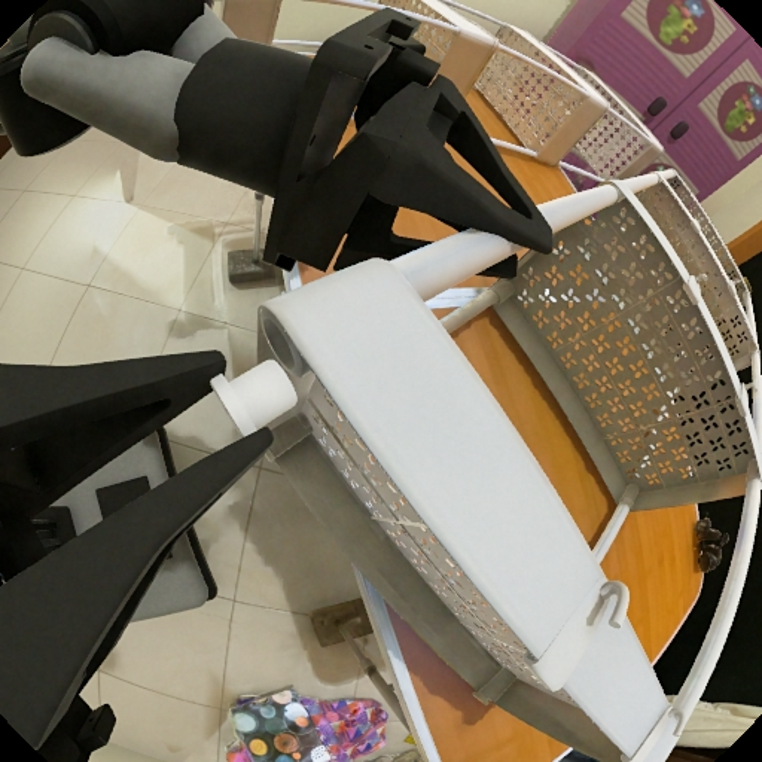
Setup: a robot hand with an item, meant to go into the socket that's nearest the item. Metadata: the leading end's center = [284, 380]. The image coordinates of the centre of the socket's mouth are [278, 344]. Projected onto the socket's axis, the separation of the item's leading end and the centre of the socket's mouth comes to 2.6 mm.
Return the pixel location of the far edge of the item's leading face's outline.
[279, 382]
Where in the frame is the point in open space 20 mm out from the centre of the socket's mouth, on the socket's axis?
[205, 387]
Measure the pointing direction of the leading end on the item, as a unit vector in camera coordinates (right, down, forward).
[0.75, -0.50, 0.42]
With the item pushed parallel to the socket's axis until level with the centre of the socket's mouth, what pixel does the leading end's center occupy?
[292, 375]
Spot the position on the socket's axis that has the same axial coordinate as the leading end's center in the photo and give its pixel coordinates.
[269, 349]
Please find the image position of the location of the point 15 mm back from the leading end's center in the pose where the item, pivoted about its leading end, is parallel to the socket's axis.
[232, 413]
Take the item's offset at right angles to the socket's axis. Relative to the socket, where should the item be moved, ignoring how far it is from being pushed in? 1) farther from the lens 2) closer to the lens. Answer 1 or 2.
2
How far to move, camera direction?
3.3 mm toward the camera.
